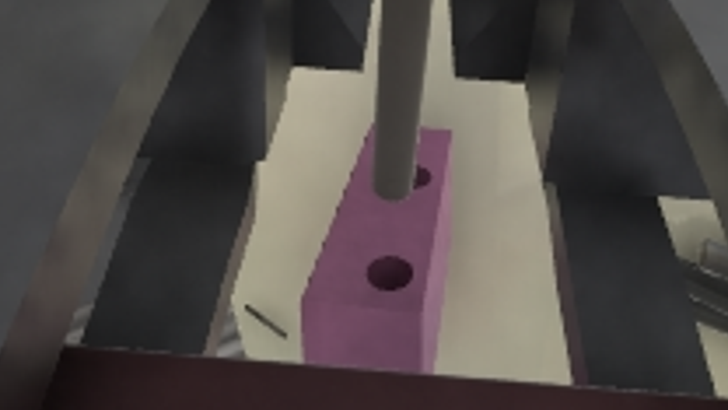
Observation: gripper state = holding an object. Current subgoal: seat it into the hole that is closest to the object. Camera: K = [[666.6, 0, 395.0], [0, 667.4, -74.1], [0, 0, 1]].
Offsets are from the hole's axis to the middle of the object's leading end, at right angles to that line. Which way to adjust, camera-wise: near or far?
Near.
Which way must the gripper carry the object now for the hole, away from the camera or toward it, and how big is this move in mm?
Toward the camera, 2.6 mm.
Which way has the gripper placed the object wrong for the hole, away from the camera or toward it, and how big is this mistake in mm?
Away from the camera, 2.6 mm.
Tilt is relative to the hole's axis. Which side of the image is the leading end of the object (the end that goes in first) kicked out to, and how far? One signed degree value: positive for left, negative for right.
3°
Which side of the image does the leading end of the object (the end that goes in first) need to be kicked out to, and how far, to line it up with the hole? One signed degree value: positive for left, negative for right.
-3°
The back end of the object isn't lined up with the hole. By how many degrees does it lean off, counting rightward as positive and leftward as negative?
+3°
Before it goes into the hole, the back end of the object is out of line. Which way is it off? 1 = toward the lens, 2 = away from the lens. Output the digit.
1
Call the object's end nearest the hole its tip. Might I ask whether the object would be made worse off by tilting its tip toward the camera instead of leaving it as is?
No
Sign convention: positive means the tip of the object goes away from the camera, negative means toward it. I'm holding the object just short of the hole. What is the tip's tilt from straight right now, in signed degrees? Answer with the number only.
18
